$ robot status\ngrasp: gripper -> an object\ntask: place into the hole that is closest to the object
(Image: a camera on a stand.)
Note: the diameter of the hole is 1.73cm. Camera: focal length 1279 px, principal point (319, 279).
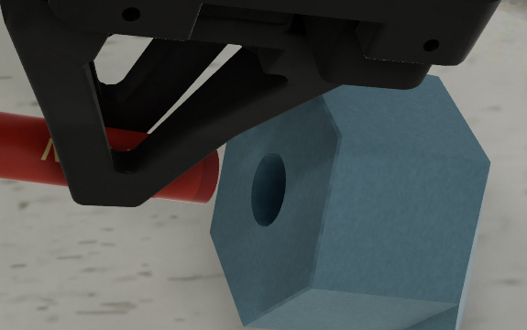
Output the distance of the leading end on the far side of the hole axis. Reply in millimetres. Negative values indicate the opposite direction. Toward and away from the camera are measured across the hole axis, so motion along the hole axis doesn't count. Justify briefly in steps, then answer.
Leading end at (211, 174), hole at (268, 189)
Gap along the axis ≈ 16.4 mm
Pushed straight in, it lands at (276, 183)
Its miss has a component of 7.7 px to the near side
Scale that way ≈ 1.94 px/mm
Offset = 7.7 / 1.94 = 4.0 mm
Answer: -4.0

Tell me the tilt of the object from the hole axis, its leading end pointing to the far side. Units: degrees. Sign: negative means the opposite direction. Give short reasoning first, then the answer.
Leading end at (211, 174)
30 mm back along its center line: (80, 156)
If it were straight, that would be at (80, 154)
The difference has a component of 0.2 px to the near side
At about 1.48 px/mm, that's 0.2 / 1.48 = 0.1 mm
Its rear end leans asin(0.1 / 30) = 0° that way
Answer: 0

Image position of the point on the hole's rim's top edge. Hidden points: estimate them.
(273, 151)

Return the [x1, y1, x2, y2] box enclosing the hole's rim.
[251, 151, 285, 226]

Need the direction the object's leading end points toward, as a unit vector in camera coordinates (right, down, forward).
[0.87, 0.09, 0.49]
